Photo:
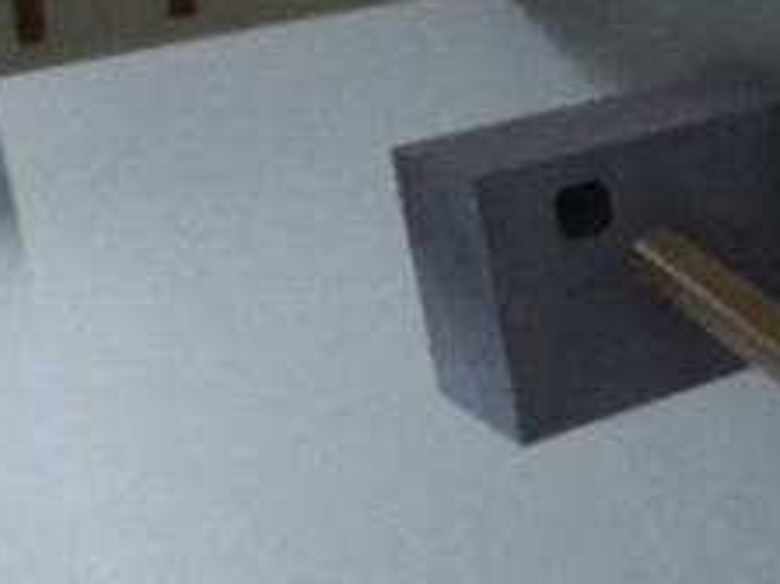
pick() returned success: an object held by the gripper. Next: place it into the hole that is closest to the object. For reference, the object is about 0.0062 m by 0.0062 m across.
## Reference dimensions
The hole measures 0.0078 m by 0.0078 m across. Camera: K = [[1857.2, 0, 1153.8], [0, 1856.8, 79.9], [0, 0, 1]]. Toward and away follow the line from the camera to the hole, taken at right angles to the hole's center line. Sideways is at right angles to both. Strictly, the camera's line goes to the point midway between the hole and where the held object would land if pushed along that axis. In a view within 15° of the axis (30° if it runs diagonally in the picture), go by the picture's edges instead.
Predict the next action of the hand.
Tilt the object's tail end 7° up in the image and 2° farther from the camera, pivoting on its leading end. Turn it 8° clockwise, as seen from its tail end. Shift the object 2 mm up in the image and 6 mm closer to the camera. Then guide it straight in.
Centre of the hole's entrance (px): [583, 210]
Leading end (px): [654, 252]
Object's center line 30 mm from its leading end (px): [740, 315]
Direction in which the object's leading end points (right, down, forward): [-0.56, -0.18, 0.81]
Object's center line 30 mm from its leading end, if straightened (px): [759, 291]
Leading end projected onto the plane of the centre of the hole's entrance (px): [616, 238]
